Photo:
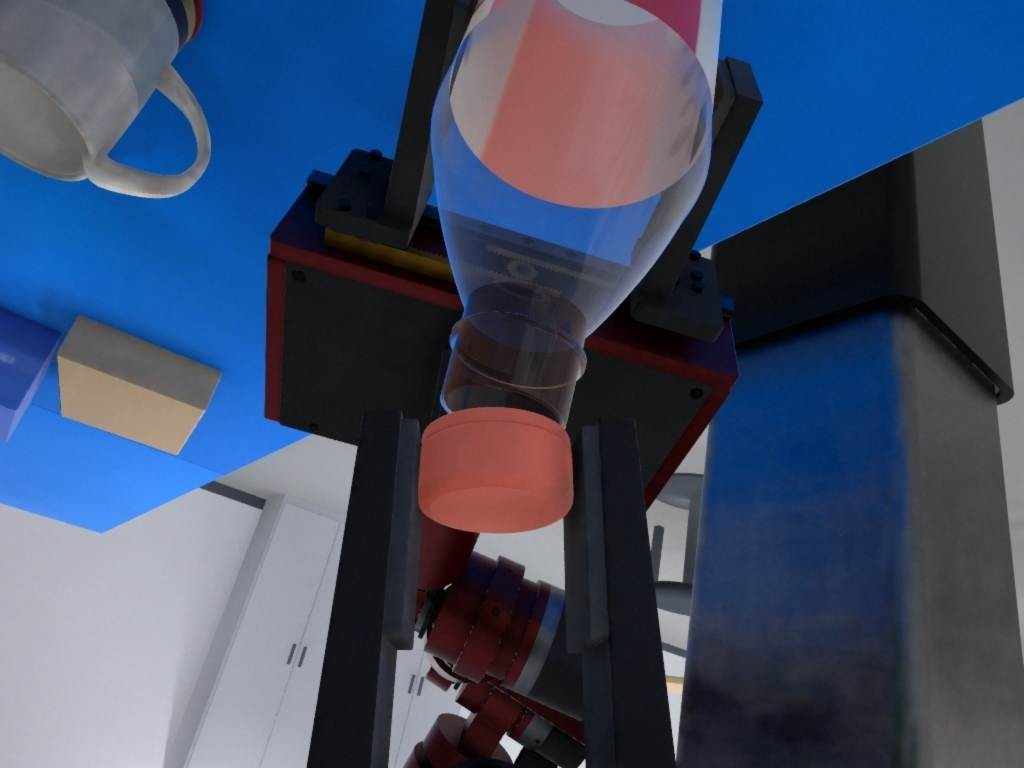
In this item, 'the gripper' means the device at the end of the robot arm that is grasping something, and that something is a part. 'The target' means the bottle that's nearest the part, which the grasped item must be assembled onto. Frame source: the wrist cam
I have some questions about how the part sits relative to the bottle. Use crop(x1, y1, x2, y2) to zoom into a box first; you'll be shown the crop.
crop(410, 340, 640, 570)
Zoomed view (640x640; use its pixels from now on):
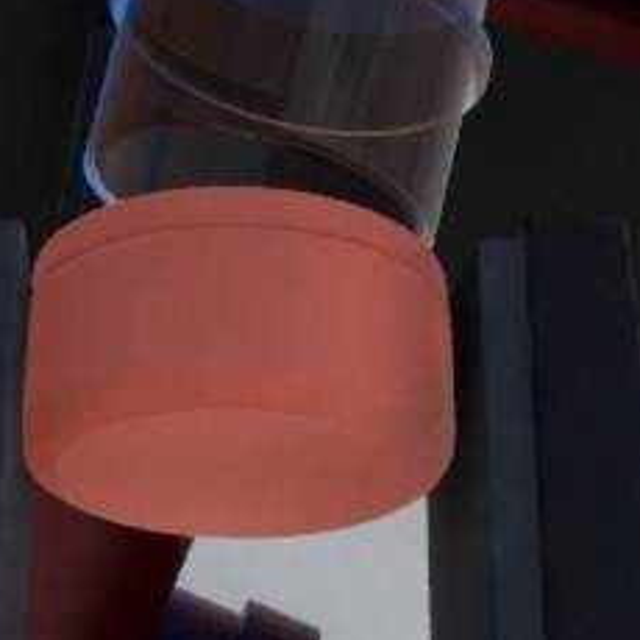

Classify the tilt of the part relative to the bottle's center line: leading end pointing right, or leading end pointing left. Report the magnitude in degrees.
11° left

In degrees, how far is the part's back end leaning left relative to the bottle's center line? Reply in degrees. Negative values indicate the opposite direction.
-11

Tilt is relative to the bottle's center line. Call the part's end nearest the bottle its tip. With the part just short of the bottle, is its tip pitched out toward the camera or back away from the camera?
Back away from the camera

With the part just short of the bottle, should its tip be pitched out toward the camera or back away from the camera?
Out toward the camera

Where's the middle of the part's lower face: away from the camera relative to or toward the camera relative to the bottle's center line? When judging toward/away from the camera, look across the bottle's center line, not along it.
Away

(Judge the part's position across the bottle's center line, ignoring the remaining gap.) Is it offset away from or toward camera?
Away
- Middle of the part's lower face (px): (239,279)
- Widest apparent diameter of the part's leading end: 412 px
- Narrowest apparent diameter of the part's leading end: 183 px
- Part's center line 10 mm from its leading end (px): (236,409)
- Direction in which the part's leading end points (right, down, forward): [0.01, -0.86, 0.51]
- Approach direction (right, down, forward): [0.21, -0.88, 0.43]
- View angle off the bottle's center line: 67°
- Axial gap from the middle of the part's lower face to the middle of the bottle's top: 3.8 mm
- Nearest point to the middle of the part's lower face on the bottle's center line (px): (245,255)
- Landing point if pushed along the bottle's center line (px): (251,231)
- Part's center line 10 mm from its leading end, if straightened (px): (208,410)
